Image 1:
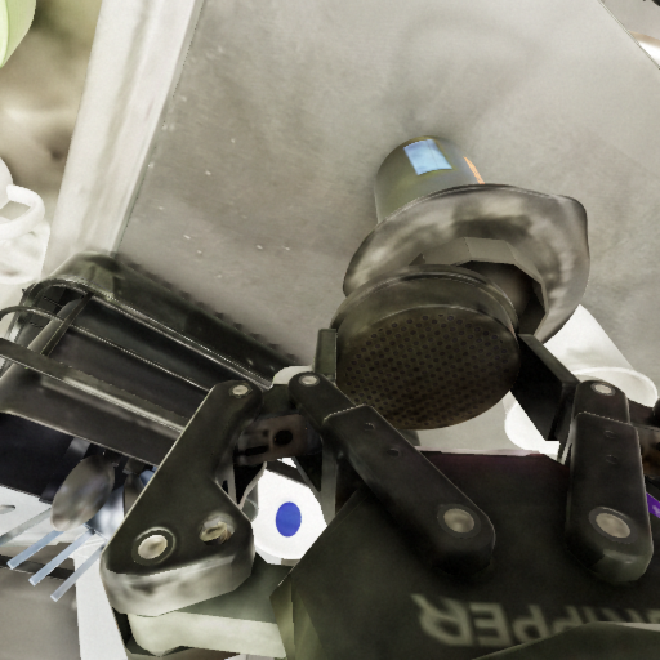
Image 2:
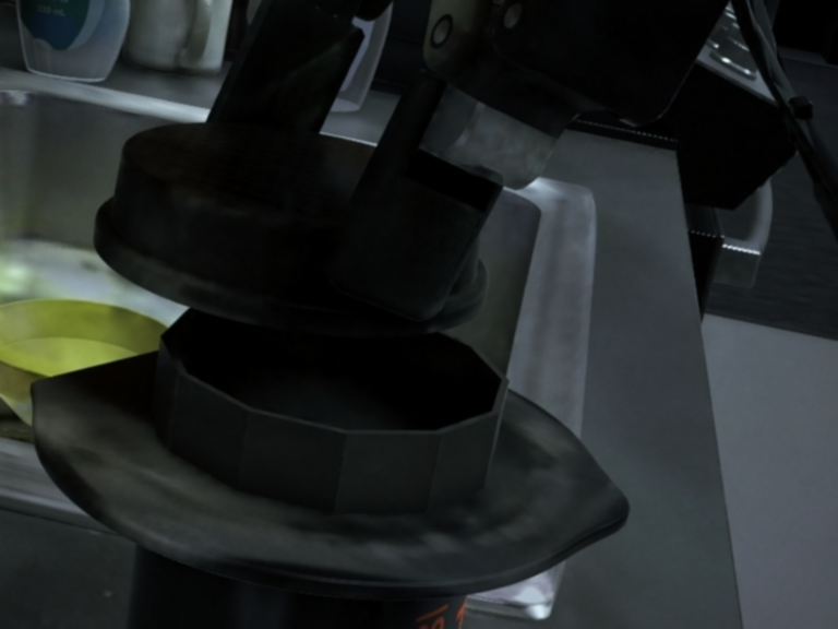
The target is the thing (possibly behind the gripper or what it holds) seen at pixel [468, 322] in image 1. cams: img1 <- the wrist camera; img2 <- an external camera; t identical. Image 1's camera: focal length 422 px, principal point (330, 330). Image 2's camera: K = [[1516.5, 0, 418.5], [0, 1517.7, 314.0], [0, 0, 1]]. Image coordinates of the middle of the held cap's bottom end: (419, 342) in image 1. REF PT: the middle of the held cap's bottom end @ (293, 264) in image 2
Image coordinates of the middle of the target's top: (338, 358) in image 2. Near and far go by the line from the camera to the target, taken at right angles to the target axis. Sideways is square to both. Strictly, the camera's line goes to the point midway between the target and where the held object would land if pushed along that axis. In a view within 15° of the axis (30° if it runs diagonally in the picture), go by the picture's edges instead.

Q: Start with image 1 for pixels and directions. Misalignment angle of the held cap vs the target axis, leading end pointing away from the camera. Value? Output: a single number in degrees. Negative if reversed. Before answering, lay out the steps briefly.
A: If it were straight, the held cap would be seen about 45° from end-on
It's seen about 45° from end-on
Its back end leans 45 - 45 = 0°
So: 0
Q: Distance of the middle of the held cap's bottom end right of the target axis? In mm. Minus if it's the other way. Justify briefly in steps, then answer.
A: Leading end at (419, 342), target at (468, 322)
Gap along the axis ≈ 10.2 mm
Pushed straight on, it lands at (416, 325)
Its miss has a component of 51.4 px left
Scale that way ≈ 2.49 px/mm
Offset = 51.4 / 2.49 = 20.6 mm
So: -20.6
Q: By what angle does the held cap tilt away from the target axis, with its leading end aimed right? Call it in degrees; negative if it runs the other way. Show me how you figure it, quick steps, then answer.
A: Leading end at (419, 342)
10 mm back along its center line: (423, 360)
If it were straight, that would be at (423, 360)
The difference has a component of 0.0 px left
At about 2.66 px/mm, that's 0.0 / 2.66 = 0.0 mm
Its back end leans asin(0.0 / 10) = 0° that way
So: 0
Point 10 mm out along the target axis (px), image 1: (474, 338)
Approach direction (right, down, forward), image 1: [0.02, -0.67, 0.74]
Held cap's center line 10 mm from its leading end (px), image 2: (300, 214)
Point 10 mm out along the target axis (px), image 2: (346, 307)
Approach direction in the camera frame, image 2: [-0.17, 0.93, 0.33]
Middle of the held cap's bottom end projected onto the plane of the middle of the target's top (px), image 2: (285, 314)
